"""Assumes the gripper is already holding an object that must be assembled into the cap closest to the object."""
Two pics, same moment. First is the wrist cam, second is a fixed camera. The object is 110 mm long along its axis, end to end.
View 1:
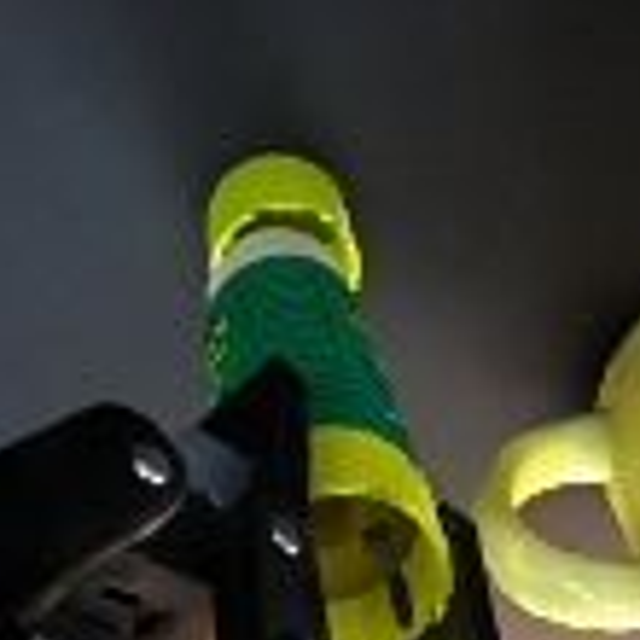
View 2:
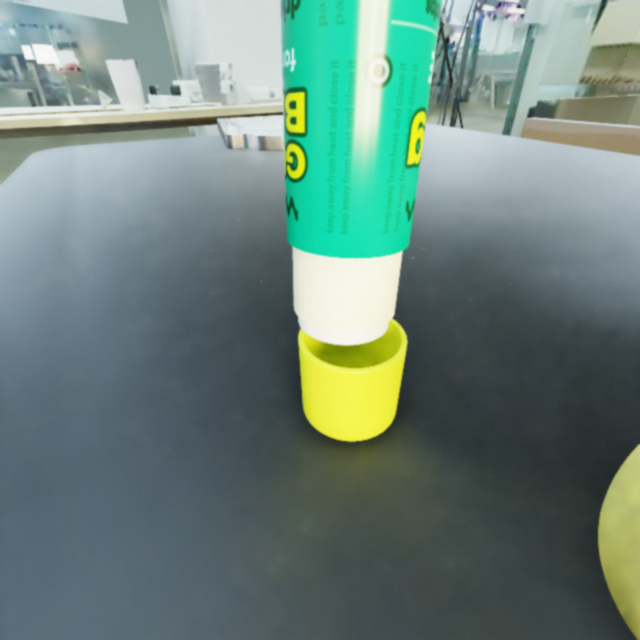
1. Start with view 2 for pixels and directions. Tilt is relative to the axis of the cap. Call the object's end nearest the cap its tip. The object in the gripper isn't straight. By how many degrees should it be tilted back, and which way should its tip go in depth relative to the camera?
5.8°, tip away from the camera
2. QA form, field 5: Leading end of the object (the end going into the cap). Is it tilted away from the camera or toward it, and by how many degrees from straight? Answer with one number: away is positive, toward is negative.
-5.8°
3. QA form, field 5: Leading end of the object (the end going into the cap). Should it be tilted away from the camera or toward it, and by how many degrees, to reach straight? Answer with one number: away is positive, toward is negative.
5.8°
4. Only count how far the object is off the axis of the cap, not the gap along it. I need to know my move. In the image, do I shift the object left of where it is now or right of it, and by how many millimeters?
Right of it, 2.7 mm
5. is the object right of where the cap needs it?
no
